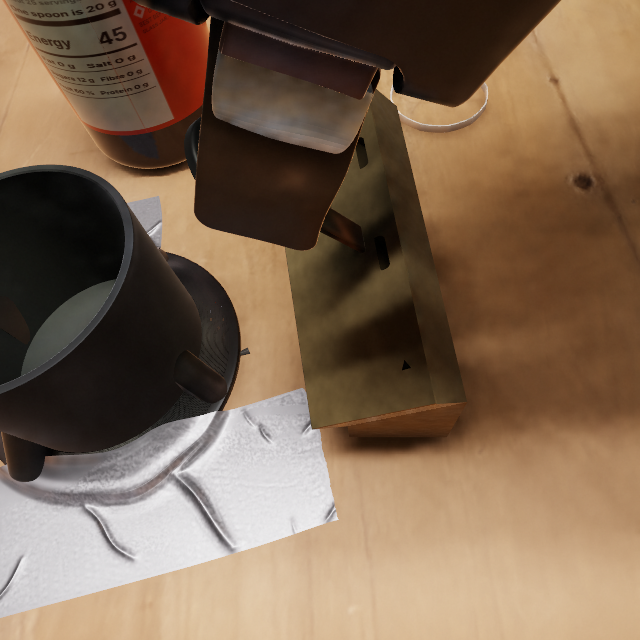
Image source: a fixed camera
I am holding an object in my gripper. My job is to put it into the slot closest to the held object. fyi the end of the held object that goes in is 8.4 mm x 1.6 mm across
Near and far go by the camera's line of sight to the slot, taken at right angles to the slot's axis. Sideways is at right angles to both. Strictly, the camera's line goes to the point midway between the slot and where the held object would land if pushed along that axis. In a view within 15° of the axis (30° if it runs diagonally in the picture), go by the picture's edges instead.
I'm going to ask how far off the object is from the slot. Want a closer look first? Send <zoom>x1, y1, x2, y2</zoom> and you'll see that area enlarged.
<zoom>310, 180, 430, 300</zoom>
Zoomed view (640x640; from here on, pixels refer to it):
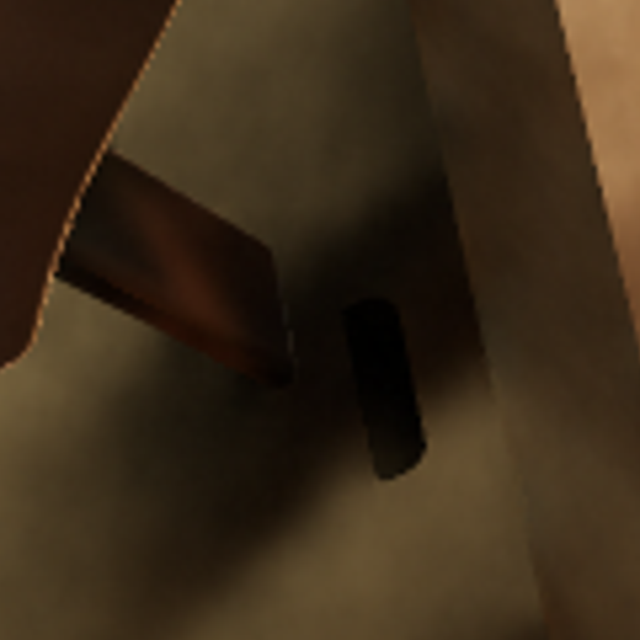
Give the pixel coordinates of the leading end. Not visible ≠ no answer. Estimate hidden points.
(279, 318)
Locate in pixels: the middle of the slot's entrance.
(384, 385)
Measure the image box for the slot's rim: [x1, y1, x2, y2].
[344, 296, 426, 481]
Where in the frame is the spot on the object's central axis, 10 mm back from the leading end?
(168, 255)
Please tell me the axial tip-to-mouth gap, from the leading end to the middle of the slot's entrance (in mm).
8 mm
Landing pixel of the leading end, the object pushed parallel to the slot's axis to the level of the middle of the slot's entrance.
(365, 352)
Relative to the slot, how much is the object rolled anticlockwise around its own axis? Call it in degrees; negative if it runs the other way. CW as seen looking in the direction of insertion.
1
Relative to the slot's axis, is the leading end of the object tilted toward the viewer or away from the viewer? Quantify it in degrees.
away, 2 degrees
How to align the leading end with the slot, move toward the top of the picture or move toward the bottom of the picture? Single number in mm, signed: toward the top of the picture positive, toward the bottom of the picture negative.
-1
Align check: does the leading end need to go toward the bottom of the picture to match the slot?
yes
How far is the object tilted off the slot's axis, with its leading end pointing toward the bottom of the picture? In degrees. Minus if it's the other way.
5
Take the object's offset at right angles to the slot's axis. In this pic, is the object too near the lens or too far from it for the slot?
Too far
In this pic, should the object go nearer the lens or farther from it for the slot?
Nearer
